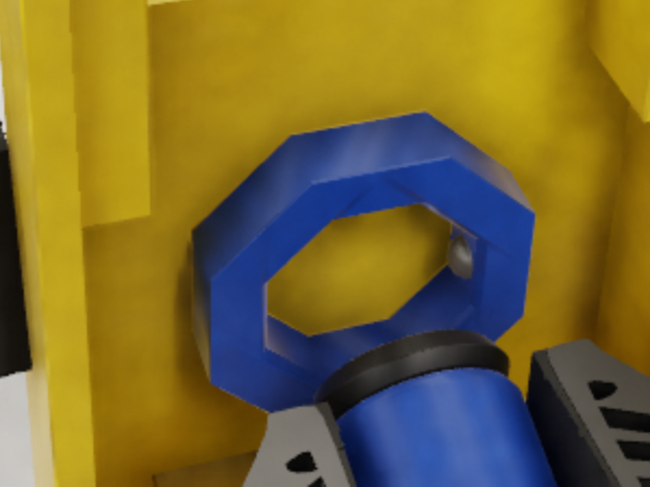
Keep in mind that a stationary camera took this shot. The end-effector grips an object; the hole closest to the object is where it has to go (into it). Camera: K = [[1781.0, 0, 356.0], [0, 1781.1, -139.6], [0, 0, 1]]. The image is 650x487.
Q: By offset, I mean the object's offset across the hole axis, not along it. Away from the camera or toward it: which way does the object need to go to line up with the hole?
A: toward

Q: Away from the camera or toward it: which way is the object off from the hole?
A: away

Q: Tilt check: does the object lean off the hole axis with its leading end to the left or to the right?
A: Right

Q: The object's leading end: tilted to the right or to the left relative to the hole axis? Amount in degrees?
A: 5.9° right

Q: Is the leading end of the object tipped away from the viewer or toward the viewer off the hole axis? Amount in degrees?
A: 18.4° toward

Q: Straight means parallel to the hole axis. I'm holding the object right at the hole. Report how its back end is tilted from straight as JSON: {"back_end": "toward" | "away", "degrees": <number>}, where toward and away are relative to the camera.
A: {"back_end": "away", "degrees": 18.4}
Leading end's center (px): (401, 373)
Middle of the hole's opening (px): (373, 300)
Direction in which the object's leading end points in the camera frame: [-0.30, -0.75, 0.59]
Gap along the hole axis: 0.0073 m
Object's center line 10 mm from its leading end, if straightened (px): (435, 446)
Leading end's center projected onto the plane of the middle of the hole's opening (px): (379, 324)
